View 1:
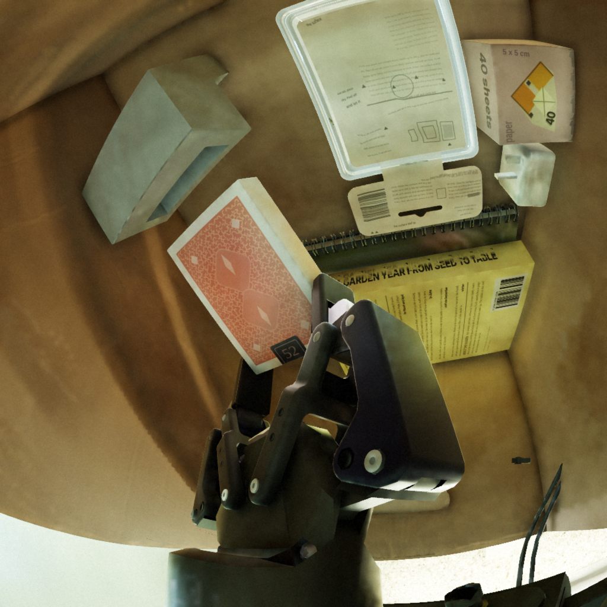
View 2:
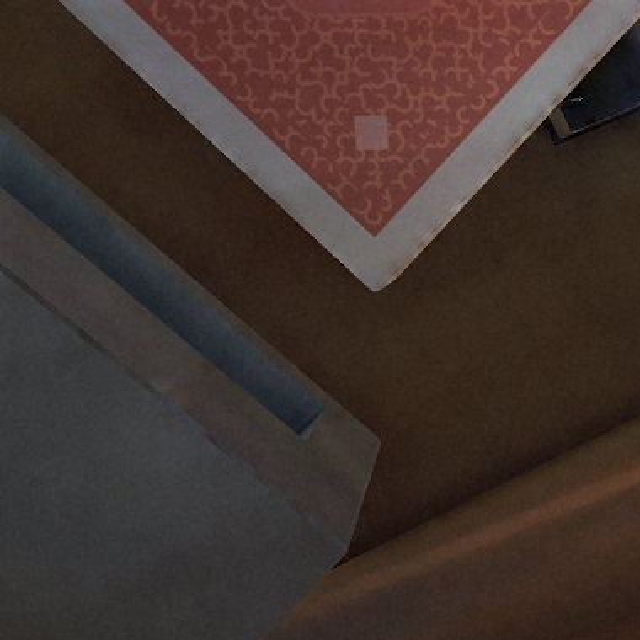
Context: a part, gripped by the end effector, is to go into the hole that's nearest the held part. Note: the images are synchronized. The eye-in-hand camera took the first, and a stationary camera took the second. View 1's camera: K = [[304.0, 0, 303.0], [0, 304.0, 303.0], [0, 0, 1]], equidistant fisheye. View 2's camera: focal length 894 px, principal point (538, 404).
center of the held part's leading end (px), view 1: (207, 214)
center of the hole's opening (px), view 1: (183, 185)
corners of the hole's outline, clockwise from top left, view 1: (205, 146), (229, 144), (167, 214), (144, 223)
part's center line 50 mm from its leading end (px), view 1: (258, 289)
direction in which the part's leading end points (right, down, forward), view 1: [-0.55, -0.81, -0.19]
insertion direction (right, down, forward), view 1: [-0.57, -0.79, -0.21]
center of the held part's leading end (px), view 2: (213, 129)
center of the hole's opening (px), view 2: (145, 278)
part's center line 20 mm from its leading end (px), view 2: (305, 23)
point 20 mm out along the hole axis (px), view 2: (230, 181)
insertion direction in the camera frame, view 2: [-0.69, 0.71, 0.12]
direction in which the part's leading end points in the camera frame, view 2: [-0.70, 0.70, 0.15]
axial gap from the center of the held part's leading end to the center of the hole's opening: 24.7 mm
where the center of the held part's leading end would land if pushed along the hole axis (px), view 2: (104, 255)
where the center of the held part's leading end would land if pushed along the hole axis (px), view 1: (183, 180)

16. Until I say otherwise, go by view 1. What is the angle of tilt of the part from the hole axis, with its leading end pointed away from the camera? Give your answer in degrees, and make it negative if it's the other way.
+1

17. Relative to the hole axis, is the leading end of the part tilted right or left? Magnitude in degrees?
right, 1°

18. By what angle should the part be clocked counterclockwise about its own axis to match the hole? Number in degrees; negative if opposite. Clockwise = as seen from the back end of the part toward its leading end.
+3

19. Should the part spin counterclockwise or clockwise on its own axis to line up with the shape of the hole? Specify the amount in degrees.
counterclockwise, 3°

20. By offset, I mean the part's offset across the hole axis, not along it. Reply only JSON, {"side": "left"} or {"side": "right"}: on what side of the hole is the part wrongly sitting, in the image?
{"side": "right"}

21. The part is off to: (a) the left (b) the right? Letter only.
b

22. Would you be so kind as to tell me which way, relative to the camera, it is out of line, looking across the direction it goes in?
Toward the camera

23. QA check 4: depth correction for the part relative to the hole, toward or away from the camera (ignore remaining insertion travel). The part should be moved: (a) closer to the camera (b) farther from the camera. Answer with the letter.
b
